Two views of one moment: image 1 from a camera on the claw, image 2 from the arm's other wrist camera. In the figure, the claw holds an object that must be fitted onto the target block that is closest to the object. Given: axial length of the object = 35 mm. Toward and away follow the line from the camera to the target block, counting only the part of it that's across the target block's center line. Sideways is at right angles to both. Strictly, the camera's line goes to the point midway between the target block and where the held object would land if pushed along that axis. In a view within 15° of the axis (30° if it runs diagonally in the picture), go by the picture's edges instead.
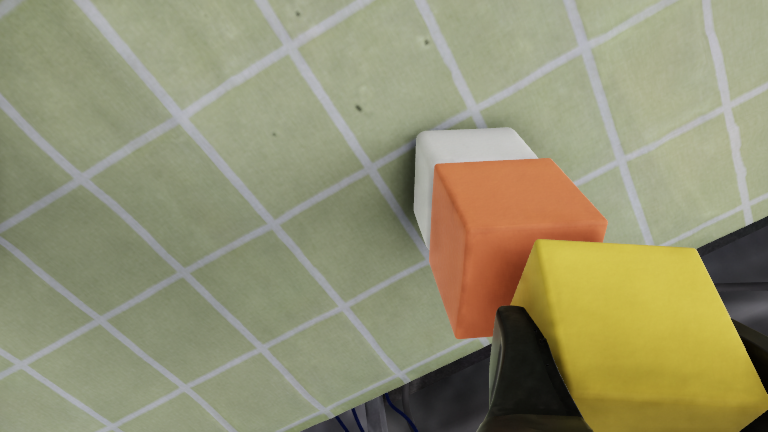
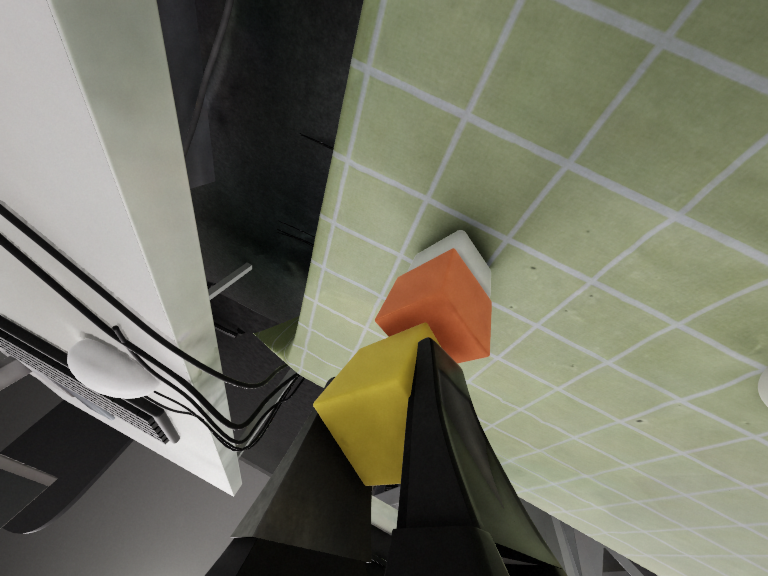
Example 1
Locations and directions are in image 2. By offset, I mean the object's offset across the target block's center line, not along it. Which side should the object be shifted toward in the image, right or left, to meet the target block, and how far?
Right, 3.4 mm
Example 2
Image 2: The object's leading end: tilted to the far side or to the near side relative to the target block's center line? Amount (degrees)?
far side, 16°
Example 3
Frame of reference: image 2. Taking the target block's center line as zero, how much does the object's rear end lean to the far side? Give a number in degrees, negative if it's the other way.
-16
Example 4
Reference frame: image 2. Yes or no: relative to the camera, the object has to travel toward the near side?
Yes
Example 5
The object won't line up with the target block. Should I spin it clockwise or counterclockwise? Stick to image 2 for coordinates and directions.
Spin it 2° counterclockwise.
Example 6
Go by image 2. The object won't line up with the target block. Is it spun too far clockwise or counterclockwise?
It's spun 2° too far clockwise.
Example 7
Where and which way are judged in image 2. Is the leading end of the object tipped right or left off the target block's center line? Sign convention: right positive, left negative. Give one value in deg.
4
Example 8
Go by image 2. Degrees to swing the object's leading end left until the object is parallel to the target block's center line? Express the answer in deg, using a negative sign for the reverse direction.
4
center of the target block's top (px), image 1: [529, 284]
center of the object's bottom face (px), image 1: [589, 288]
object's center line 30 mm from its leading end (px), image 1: [626, 415]
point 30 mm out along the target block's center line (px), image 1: [581, 378]
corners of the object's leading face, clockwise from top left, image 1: [534, 236], [697, 245], [635, 331], [501, 324]
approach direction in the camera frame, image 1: [-0.13, -0.52, 0.84]
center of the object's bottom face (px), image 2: [410, 369]
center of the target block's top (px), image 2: [428, 338]
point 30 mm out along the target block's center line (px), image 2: [410, 405]
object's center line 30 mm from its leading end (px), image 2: [385, 426]
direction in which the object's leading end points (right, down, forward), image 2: [0.36, -0.30, 0.88]
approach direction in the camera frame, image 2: [0.33, -0.57, 0.76]
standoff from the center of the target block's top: 9.3 mm
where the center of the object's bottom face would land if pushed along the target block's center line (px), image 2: [416, 352]
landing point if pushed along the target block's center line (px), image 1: [572, 264]
